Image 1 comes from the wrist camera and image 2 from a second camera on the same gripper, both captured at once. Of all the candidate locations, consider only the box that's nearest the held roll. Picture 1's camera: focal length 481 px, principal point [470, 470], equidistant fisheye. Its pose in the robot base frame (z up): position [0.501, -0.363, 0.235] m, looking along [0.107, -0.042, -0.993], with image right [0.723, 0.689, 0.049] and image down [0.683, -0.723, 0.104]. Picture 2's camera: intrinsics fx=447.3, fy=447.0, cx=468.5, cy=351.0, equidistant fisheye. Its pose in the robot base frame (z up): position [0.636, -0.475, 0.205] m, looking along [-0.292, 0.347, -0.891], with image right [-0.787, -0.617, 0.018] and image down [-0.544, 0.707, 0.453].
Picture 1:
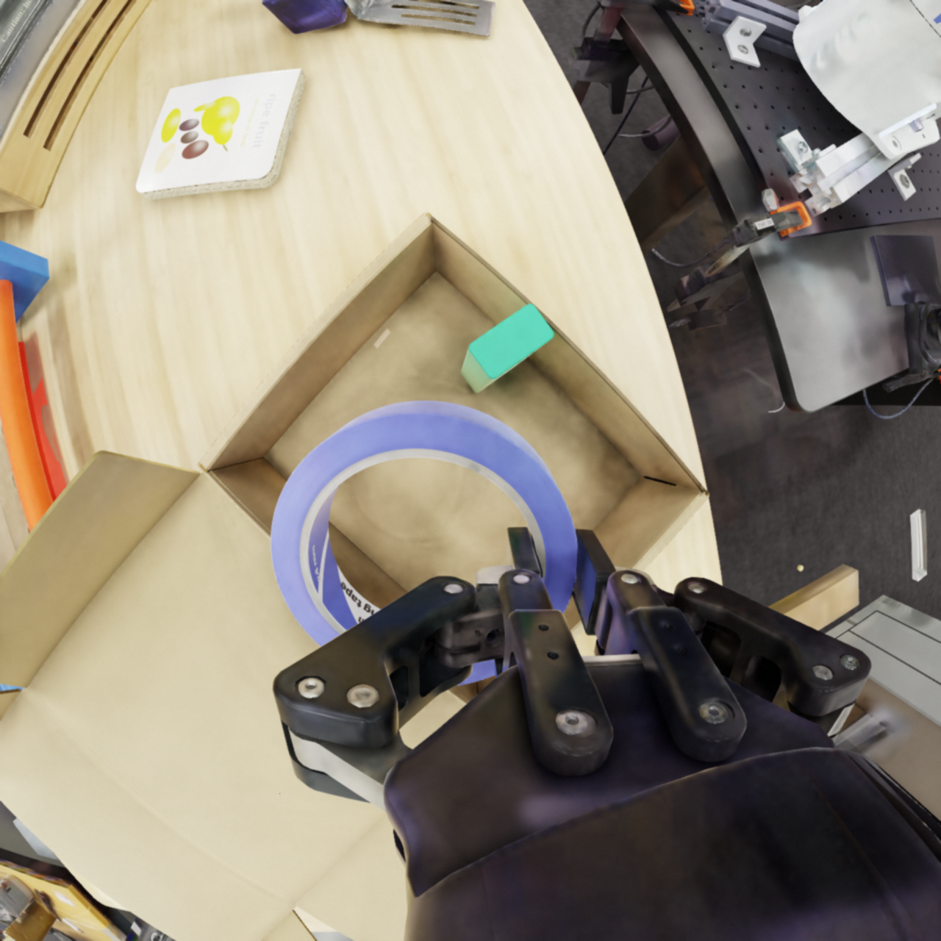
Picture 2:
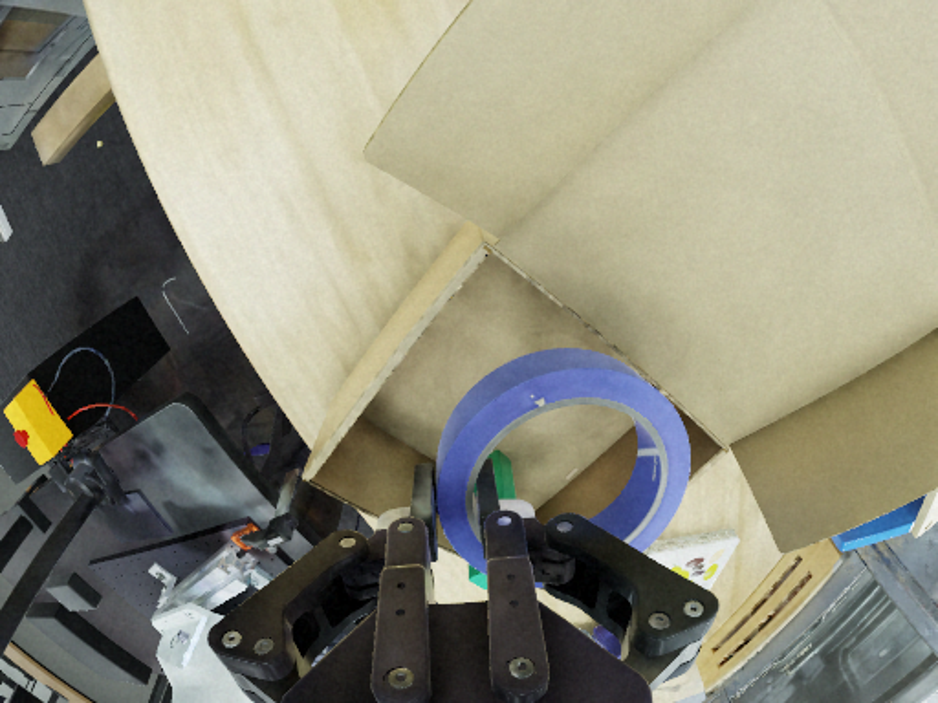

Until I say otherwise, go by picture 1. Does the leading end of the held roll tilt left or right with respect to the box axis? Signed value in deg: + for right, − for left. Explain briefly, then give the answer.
Leading end at [427, 538]
20 mm back along its center line: [422, 563]
If it were straight, that would be at [424, 553]
The difference has a component of 3.0 px left
At about 3.01 px/mm, that's 3.0 / 3.01 = 1.0 mm
Its back end leans asin(1.0 / 20) = 3° that way, so its leading end points right
=> 3

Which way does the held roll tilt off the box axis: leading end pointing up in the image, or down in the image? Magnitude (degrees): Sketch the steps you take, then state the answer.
Leading end at [427, 538]
20 mm back along its center line: [422, 563]
If it were straight, that would be at [424, 553]
The difference has a component of 10.8 px down in the image
At about 2.88 px/mm, that's 10.8 / 2.88 = 3.8 mm
Its back end leans asin(3.8 / 20) = 11° that way, so its leading end points up in the image
=> up, 11°

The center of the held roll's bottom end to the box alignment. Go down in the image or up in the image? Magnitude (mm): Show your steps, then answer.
Leading end at [427, 538], box at [456, 481]
Gap along the axis ≈ 16.6 mm
Pushed straight in, it lands at [428, 528]
Its miss has a component of 47.1 px down in the image
Scale that way ≈ 2.45 px/mm
Offset = 47.1 / 2.45 = 19.2 mm
=> up, 19.2 mm
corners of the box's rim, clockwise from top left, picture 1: [433, 219], [702, 489], [479, 713], [204, 471]
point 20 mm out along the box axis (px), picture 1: [457, 488]
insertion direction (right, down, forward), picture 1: [-0.05, -0.10, 0.99]
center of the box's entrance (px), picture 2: [526, 472]
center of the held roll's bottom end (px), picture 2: [556, 462]
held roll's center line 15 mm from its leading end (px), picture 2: [564, 481]
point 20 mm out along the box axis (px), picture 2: [532, 501]
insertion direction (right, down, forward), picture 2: [-0.02, -0.45, 0.89]
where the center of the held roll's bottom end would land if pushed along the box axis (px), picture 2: [550, 439]
